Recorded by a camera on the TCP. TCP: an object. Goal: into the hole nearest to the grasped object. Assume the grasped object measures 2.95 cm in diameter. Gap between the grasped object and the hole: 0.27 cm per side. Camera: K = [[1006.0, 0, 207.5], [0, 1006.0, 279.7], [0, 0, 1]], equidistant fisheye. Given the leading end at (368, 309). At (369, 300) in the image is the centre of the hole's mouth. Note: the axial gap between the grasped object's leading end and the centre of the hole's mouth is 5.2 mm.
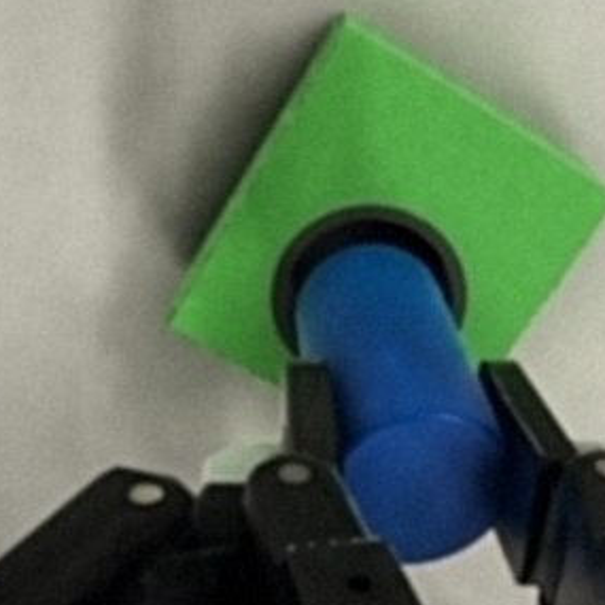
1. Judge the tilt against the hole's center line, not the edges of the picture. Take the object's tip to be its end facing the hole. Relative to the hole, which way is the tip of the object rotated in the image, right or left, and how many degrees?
Left, 6 degrees
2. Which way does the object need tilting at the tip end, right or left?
Right
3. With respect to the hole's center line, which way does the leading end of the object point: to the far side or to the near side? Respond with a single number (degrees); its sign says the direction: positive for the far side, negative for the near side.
-6
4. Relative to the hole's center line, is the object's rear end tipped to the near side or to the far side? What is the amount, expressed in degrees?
6° to the far side
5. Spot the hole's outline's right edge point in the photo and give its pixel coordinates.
(452, 293)
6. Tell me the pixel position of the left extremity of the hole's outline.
(285, 306)
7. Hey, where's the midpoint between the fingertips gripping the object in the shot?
(395, 414)
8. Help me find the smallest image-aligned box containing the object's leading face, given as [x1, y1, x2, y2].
[296, 242, 439, 372]
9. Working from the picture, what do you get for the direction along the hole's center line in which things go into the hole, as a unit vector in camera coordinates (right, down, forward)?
[0.12, -0.35, 0.93]
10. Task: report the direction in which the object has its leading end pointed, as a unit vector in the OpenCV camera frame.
[0.01, -0.43, 0.90]
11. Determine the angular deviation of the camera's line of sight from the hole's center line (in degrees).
22
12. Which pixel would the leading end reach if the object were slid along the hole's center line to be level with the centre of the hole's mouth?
(367, 300)
